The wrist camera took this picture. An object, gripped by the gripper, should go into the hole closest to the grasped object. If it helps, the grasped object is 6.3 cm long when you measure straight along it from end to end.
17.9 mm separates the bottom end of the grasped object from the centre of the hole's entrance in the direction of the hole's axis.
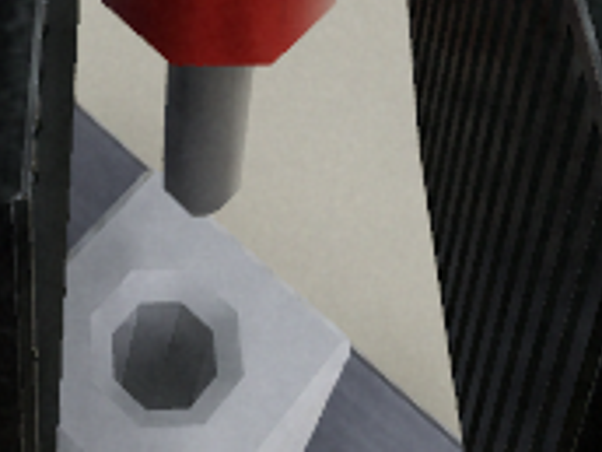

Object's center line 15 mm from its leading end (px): [206, 108]
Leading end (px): [198, 203]
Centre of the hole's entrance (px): [166, 345]
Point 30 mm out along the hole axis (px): [208, 185]
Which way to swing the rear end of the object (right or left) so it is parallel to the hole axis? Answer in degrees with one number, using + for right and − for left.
5
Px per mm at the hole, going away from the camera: 11.8
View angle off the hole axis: 22°
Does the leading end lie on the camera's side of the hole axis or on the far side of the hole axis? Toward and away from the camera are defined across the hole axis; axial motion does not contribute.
Far side
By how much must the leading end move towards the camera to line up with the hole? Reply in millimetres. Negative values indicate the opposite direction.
4
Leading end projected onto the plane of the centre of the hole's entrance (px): [175, 294]
